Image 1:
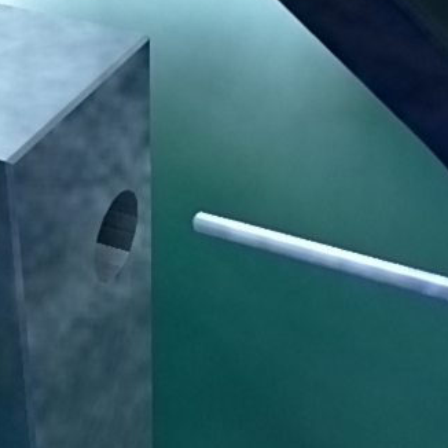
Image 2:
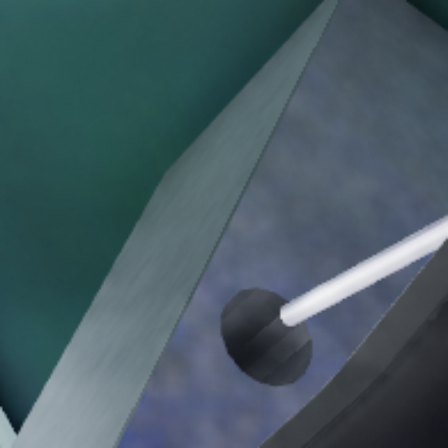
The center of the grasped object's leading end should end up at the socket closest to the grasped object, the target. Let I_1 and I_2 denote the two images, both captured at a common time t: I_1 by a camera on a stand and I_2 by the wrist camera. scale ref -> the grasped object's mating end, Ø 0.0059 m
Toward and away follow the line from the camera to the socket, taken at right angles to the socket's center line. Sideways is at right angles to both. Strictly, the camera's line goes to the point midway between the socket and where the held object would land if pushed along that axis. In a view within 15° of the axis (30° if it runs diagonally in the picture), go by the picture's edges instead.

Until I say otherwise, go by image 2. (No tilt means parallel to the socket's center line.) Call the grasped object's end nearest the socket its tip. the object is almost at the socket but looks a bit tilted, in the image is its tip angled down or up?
its tip is angled up.
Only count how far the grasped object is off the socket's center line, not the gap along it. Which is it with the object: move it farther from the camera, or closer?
Move it farther from the camera, 4 mm.
